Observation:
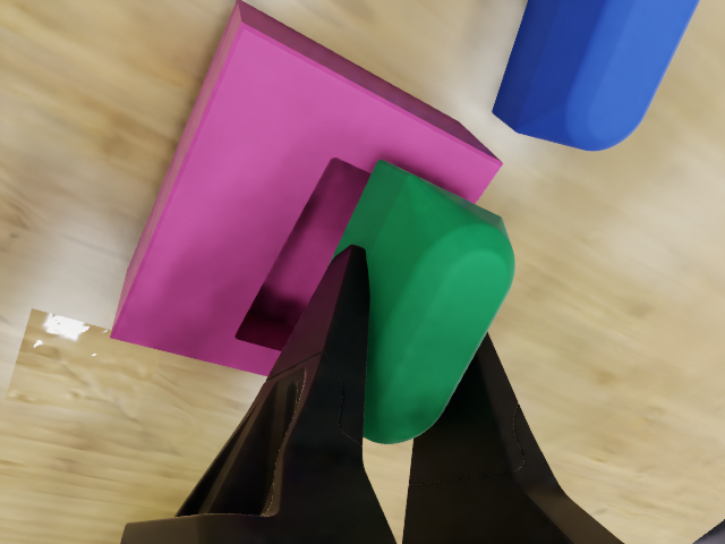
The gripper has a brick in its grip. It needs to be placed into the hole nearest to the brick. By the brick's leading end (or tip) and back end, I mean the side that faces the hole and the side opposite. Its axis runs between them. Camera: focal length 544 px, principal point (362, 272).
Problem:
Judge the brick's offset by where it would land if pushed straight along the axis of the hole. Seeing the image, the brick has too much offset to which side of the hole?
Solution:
The right
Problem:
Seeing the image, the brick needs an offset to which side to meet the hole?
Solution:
The left
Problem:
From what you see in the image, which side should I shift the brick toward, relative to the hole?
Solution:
The left
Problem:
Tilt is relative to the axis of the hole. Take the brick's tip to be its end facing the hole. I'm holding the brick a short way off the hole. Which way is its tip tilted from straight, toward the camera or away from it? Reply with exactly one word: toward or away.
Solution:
away
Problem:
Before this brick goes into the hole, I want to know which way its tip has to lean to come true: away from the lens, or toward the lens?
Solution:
Toward the lens
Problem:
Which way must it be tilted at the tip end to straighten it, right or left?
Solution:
right
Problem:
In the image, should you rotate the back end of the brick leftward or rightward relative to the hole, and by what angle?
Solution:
Leftward, 12°
